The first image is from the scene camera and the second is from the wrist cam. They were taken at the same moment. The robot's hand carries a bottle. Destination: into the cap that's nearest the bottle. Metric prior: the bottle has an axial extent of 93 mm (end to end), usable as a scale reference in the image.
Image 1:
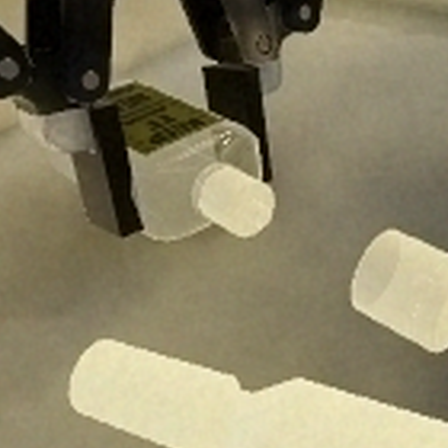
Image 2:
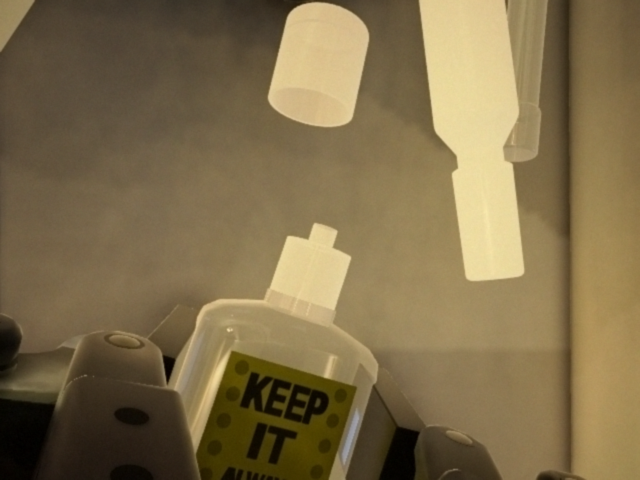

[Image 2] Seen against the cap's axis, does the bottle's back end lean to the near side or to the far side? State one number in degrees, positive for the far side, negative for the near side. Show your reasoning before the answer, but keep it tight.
If it were straight, the bottle would be seen about 79° from end-on
It's seen about 81° from end-on
Its back end leans 81 - 79 = 2° to the far side, so its leading end points to the near side
Answer: 2

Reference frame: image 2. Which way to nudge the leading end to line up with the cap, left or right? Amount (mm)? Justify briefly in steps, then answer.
Leading end at x=325, y=227, cap at x=310, y=107
Gap along the axis ≈ 31.2 mm
Pushed straight in, it lands at x=351, y=107
Its miss has a component of 39.9 px right
Scale that way ≈ 3.93 px/mm
Offset = 39.9 / 3.93 = 10.2 mm
Answer: 10.2 mm left

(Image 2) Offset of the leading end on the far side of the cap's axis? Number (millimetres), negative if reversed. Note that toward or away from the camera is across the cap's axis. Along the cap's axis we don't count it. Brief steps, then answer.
Image 2: leading end at x=325, y=227, cap at x=310, y=107
Image 1: leading end at x=263, y=216, cap at x=378, y=270
Let g be the gap along the axis, d the offset away from image 2's camera, and s the offset to the right in image 2
s ≈ 10.2 mm
In image 2 it looks 26.0 mm out along the axis: 0.91 g + 0.4 d - 0.02 s = 26.0
In image 1 it looks 0.9 mm across the axis (down is positive): 0.83 d + 0.56 s = 0.9
Solving: g = 31.3 mm, d = -5.8 mm
Answer: -5.8

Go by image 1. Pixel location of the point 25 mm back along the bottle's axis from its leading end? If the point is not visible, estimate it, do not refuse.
x=208, y=185

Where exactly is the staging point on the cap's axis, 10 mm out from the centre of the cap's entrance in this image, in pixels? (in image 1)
x=347, y=254

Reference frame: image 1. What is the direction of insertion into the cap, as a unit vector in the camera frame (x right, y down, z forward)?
[0.76, 0.34, -0.55]

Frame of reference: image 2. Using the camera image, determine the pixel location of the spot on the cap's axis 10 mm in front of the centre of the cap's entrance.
x=302, y=143

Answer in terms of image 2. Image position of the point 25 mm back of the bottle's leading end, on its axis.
x=292, y=328

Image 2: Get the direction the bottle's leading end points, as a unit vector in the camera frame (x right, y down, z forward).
[0.31, -0.94, 0.12]

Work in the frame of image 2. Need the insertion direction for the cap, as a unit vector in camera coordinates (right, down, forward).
[0.21, -0.97, 0.16]

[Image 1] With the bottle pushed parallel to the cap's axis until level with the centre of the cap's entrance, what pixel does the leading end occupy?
x=357, y=264

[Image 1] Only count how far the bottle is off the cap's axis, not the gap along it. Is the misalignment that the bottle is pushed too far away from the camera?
No

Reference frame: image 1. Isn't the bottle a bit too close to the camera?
Yes
